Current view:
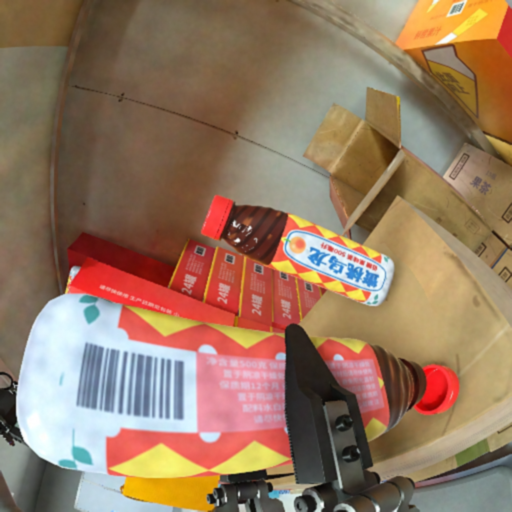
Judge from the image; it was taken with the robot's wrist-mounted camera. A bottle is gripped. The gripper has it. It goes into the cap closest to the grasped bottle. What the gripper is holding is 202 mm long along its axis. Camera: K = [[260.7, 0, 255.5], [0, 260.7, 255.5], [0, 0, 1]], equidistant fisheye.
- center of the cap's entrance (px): (429, 389)
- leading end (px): (405, 384)
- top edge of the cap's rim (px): (432, 367)
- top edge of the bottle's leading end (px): (407, 360)
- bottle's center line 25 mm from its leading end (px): (385, 388)
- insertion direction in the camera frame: [0.91, 0.34, 0.22]
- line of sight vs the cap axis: 33°
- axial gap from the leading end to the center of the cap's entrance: 31.8 mm
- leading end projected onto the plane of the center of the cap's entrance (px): (429, 385)

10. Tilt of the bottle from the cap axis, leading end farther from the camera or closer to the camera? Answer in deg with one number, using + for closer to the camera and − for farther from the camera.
-7

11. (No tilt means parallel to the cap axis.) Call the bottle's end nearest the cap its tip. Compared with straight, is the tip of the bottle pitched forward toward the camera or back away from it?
The tip is pitched back away from the camera.

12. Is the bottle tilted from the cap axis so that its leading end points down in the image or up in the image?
up

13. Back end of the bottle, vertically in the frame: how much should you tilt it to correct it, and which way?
10°, up

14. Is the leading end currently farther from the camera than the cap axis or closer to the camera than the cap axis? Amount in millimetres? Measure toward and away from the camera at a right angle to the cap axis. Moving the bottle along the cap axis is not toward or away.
0.5 mm farther

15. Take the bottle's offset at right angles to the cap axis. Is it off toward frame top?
Yes

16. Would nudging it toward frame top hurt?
Yes
